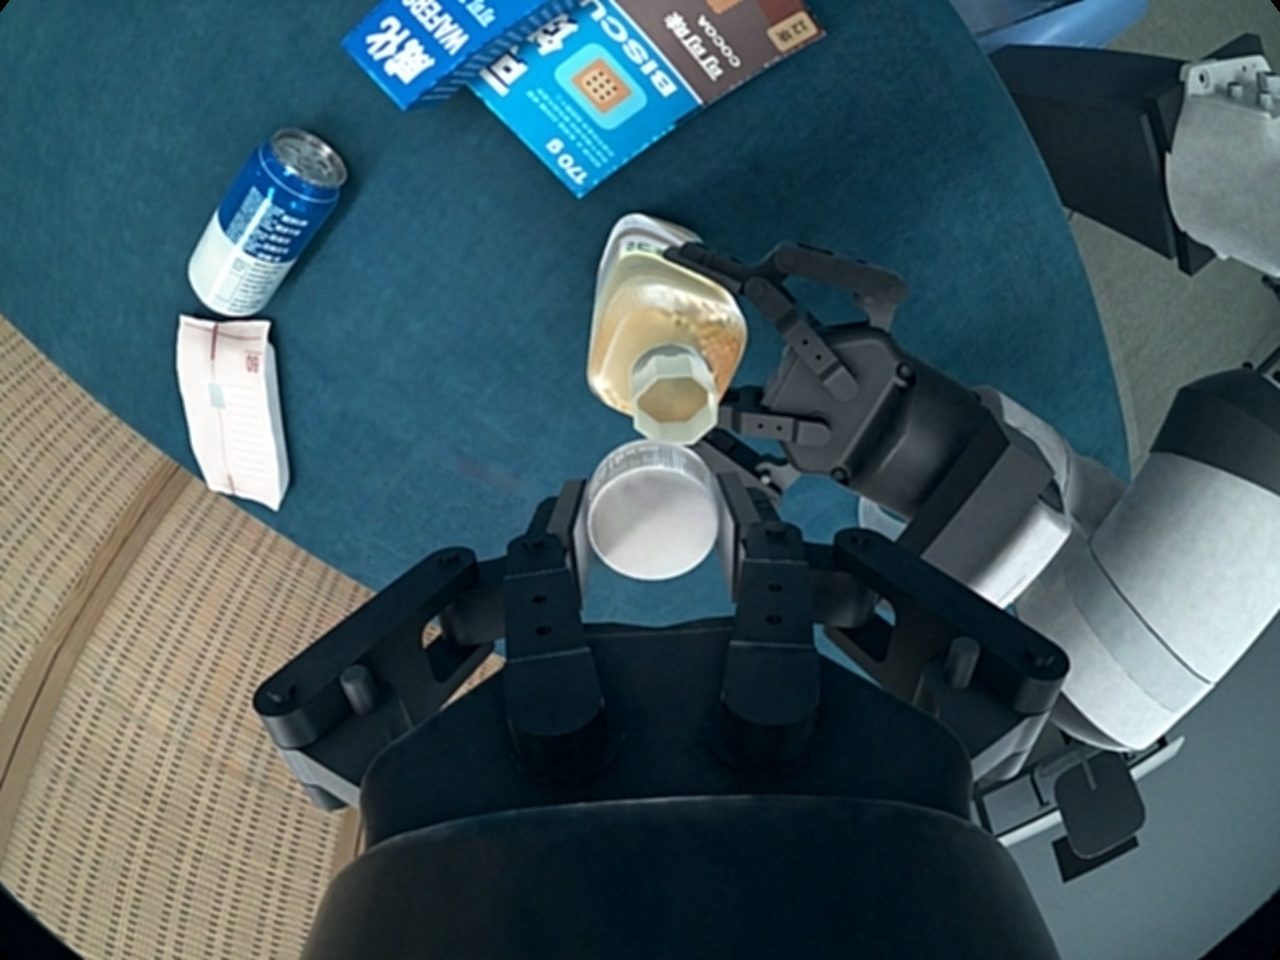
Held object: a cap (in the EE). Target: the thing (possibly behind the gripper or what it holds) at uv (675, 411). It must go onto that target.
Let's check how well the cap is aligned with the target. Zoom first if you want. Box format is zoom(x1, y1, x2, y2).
zoom(560, 350, 810, 600)
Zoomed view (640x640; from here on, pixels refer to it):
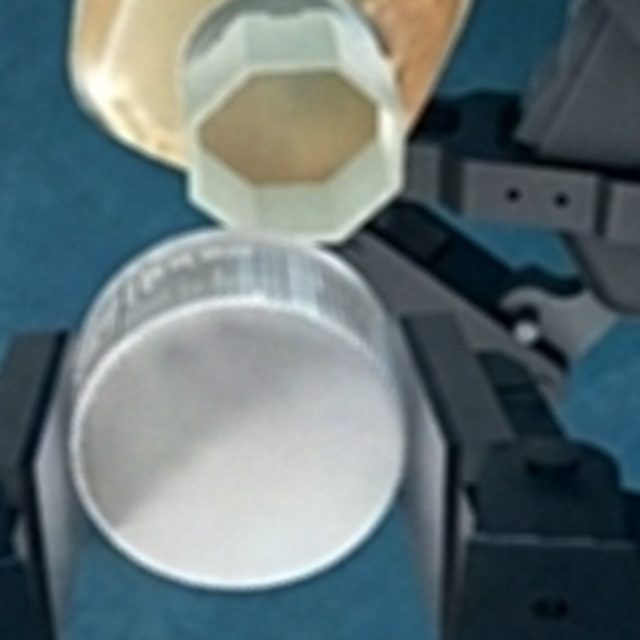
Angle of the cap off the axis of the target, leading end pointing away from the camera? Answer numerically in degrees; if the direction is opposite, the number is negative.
14
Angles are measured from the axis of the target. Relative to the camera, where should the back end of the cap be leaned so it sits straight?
Away from the camera
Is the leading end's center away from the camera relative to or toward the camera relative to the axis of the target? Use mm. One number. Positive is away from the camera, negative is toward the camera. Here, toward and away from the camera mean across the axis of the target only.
4.4
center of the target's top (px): (294, 157)
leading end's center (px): (236, 376)
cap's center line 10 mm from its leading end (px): (238, 419)
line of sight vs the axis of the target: 33°
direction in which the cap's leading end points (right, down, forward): [0.00, -0.43, 0.90]
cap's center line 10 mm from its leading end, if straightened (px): (240, 436)
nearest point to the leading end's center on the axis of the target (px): (320, 338)
